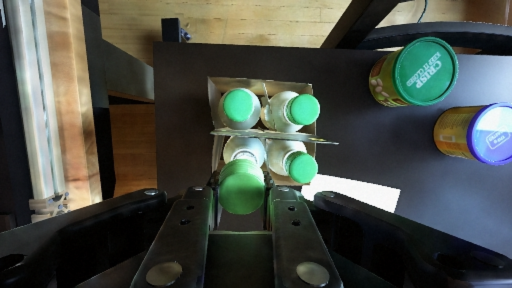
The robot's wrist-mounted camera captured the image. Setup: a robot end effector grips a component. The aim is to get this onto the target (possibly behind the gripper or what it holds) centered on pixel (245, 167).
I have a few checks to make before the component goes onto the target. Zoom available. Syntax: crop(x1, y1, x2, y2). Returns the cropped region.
crop(190, 120, 300, 230)
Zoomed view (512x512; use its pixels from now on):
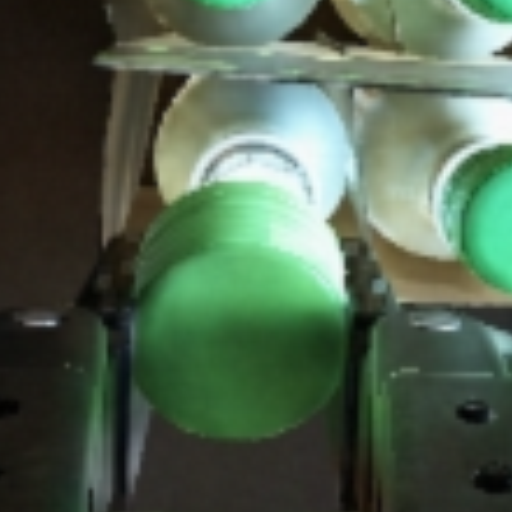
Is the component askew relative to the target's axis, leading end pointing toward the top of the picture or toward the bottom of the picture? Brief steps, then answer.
Leading end at [240, 274]
10 mm back along its center line: [239, 314]
If it were straight, that would be at [240, 298]
The difference has a component of 16.9 px toward the bottom of the picture
At about 8.39 px/mm, that's 16.9 / 8.39 = 2.0 mm
Its back end leans asin(2.0 / 10) = 12° that way, so its leading end points toward the top of the picture
Final answer: Up
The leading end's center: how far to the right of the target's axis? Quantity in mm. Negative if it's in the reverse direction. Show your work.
Leading end at [240, 274], target at [256, 219]
Gap along the axis ≈ 53.3 mm
Pushed straight on, it lands at [240, 193]
Its miss has a component of 15.7 px to the left
Scale that way ≈ 5.6 px/mm
Offset = 15.7 / 5.6 = 2.8 mm
Final answer: -2.8
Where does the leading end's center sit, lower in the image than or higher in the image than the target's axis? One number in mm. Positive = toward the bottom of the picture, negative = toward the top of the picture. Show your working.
Leading end at [240, 274], target at [256, 219]
Gap along the axis ≈ 53.3 mm
Pushed straight on, it lands at [240, 193]
Its miss has a component of 27.0 px toward the top of the picture
Scale that way ≈ 5.5 px/mm
Offset = 27.0 / 5.5 = 4.9 mm
Final answer: -4.9
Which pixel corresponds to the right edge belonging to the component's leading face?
[343, 273]
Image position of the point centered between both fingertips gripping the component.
[238, 308]
